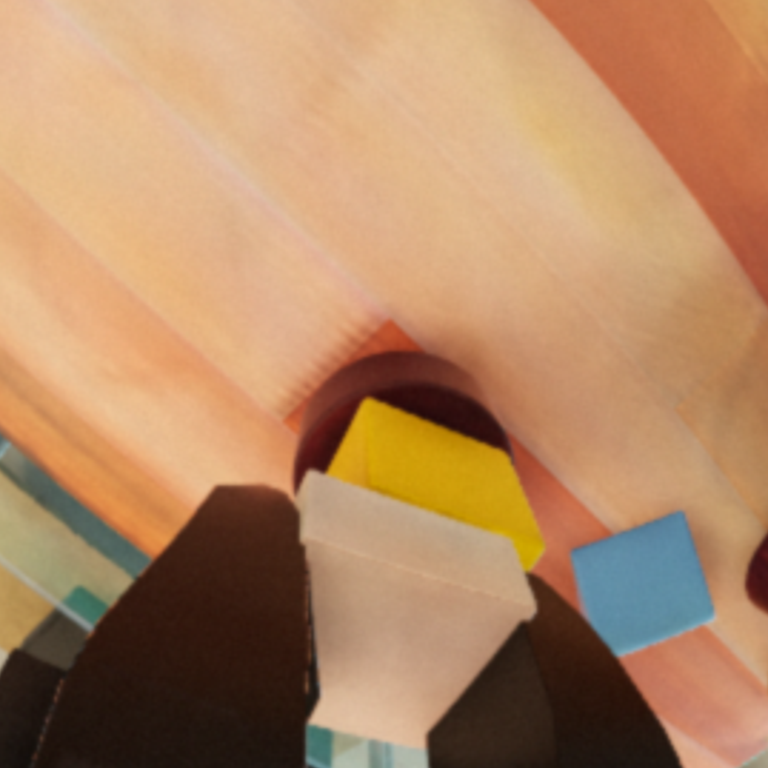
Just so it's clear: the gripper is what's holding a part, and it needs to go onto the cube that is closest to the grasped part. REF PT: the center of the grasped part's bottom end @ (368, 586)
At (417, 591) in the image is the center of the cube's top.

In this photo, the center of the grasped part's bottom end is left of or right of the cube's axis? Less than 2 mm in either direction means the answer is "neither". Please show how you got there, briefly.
Leading end at (368, 586), cube at (417, 591)
Gap along the axis ≈ 5.1 mm
Pushed straight on, it lands at (367, 563)
Its miss has a component of 46.8 px left
Scale that way ≈ 7.11 px/mm
Offset = 46.8 / 7.11 = 6.6 mm
Answer: Left

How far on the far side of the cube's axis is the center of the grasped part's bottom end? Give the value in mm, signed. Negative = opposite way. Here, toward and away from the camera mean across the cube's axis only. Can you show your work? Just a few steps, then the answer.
Leading end at (368, 586), cube at (417, 591)
Gap along the axis ≈ 5.1 mm
Pushed straight on, it lands at (367, 563)
Its miss has a component of 32.4 px towards the camera
Scale that way ≈ 5.3 px/mm
Offset = 32.4 / 5.3 = 6.1 mm
Answer: -6.1

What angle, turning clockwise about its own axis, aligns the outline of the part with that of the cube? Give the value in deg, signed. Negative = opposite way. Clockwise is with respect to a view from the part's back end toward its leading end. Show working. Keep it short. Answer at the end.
Across its leading end, its midline runs from (267, 552) to (461, 613)
Matched to the cube, that would run from (268, 552) to (461, 614)
So it's rolled about 1° counterclockwise
Answer: 1

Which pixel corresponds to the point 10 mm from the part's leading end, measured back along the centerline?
(371, 638)

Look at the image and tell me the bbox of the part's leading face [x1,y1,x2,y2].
[233, 466, 513, 677]

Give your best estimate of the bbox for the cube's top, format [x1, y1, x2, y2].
[288, 482, 551, 674]

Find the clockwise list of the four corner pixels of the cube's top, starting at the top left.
(368, 482), (551, 546), (455, 674), (288, 626)

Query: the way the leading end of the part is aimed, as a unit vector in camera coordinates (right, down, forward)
[-0.02, -0.31, 0.95]
